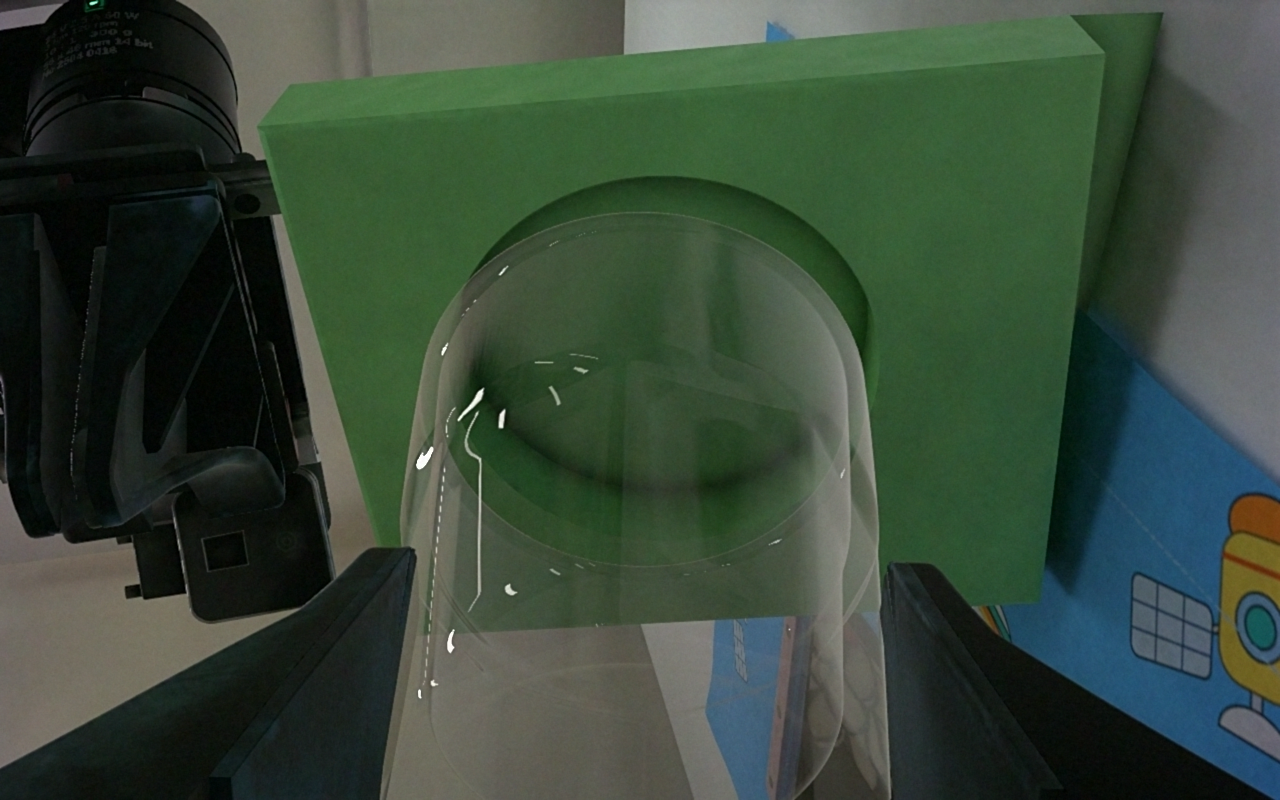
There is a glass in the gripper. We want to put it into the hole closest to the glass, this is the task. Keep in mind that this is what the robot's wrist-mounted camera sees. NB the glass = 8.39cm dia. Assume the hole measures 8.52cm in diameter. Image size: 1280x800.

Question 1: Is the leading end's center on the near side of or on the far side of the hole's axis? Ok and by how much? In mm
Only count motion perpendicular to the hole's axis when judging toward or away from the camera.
1 mm to the far side
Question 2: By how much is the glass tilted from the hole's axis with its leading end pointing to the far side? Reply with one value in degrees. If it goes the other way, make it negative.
0
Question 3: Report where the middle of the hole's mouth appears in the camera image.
(662, 376)
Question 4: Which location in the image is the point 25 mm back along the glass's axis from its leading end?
(640, 492)
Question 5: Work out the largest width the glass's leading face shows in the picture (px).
441
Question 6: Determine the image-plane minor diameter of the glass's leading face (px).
364
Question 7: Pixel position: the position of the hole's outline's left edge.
(448, 370)
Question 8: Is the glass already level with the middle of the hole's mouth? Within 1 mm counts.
No
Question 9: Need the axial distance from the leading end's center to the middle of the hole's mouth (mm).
11
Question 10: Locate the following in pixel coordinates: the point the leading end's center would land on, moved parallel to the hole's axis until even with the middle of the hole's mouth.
(643, 378)
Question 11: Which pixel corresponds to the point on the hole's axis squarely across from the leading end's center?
(662, 408)
